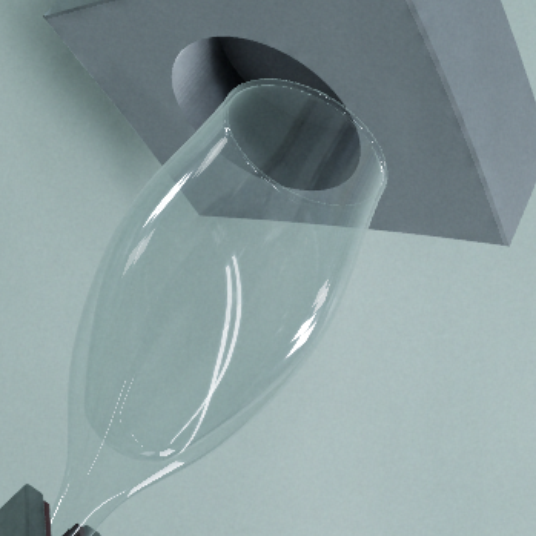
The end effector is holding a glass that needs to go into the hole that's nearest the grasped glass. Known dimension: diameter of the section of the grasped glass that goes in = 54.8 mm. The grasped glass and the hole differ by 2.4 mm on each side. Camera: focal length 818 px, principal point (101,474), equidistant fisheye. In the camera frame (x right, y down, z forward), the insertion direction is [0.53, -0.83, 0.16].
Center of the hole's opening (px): (263,117)
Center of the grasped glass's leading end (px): (304,145)
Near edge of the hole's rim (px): (297,60)
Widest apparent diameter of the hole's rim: 211 px
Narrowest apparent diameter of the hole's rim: 120 px
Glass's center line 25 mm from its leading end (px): (263,210)
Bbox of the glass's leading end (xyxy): [224, 77, 388, 208]
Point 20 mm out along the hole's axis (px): (230,165)
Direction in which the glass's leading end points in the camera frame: [0.52, -0.84, 0.16]
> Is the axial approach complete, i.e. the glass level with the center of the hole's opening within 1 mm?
No
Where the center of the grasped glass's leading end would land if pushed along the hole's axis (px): (314,130)
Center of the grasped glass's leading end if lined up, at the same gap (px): (253,132)
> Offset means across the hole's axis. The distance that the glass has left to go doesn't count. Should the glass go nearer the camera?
No
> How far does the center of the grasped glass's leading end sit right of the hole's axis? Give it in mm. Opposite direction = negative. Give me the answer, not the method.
14
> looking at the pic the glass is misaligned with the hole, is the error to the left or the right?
to the right
